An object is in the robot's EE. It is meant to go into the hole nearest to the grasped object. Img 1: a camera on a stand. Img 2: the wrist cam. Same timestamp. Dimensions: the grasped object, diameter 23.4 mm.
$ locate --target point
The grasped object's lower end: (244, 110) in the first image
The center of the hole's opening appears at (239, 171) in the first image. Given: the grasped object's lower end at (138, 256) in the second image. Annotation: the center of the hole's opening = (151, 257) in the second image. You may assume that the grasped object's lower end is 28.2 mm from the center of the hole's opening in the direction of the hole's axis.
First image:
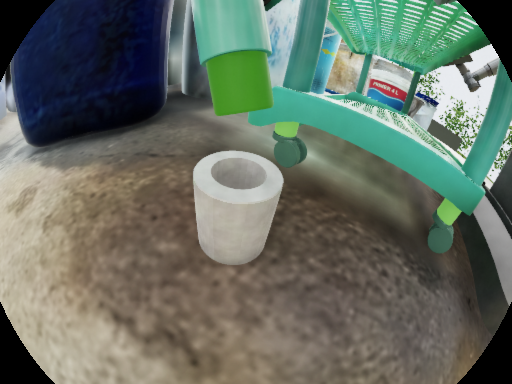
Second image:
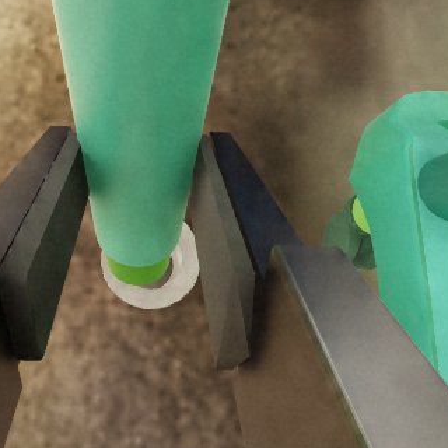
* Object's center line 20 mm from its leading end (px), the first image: (235, 53)
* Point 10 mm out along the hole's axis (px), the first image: (241, 151)
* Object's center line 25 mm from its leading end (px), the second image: (138, 215)
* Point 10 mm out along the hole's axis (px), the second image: (152, 255)
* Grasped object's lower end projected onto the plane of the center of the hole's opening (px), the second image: (138, 263)
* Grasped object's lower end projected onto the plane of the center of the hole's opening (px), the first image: (236, 178)
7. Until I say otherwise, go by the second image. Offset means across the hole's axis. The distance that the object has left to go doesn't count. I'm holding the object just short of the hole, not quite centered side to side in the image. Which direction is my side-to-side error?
Leftward.
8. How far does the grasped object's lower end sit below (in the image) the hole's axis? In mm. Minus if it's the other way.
2.4
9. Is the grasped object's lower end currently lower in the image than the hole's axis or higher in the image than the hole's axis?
Lower
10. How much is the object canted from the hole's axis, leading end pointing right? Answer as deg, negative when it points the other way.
0
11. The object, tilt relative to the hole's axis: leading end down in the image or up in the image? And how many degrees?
20° down
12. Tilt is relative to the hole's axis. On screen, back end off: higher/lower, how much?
Higher, 20°
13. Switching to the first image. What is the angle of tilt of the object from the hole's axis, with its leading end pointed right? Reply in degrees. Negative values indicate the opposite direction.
16
